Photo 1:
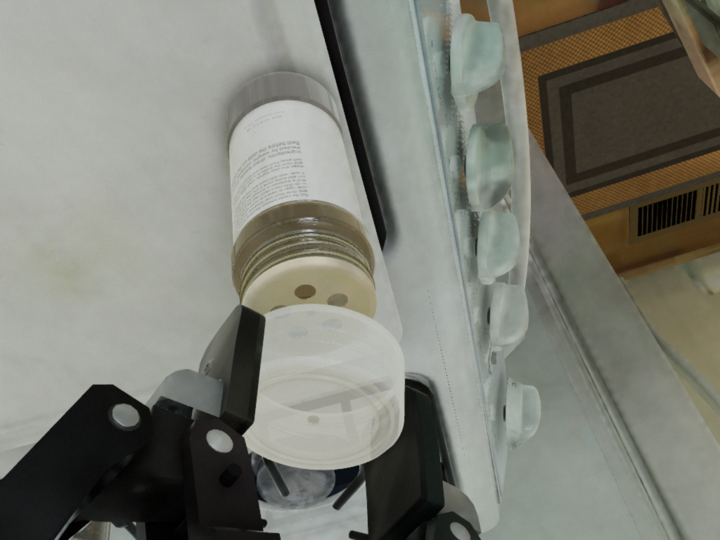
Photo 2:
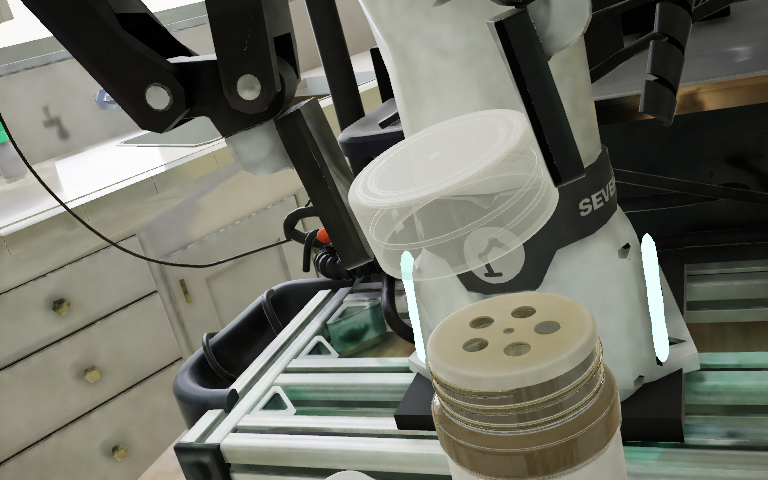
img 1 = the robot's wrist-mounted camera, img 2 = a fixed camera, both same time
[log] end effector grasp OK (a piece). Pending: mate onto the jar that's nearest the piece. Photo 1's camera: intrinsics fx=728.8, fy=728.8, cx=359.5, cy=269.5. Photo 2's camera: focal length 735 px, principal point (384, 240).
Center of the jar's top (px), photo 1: (310, 313)
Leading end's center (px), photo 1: (319, 363)
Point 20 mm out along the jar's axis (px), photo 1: (318, 366)
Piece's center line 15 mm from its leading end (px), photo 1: (314, 410)
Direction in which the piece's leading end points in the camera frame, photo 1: [0.05, -0.67, 0.74]
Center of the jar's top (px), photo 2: (508, 330)
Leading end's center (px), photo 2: (465, 223)
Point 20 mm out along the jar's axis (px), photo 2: (491, 252)
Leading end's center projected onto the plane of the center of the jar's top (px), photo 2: (487, 320)
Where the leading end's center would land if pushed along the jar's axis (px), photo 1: (309, 294)
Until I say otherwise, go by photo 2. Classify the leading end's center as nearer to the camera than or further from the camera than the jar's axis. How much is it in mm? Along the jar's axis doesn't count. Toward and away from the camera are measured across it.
Further, 6 mm
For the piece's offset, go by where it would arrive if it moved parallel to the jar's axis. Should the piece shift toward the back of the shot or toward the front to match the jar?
Toward the front
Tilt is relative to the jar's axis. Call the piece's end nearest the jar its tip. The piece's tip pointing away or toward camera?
away
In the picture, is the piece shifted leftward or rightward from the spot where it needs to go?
It's shifted leftward.
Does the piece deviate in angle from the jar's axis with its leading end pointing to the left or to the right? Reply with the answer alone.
Right
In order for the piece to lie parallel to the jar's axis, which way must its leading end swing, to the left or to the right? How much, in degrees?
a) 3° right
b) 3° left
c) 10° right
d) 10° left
d
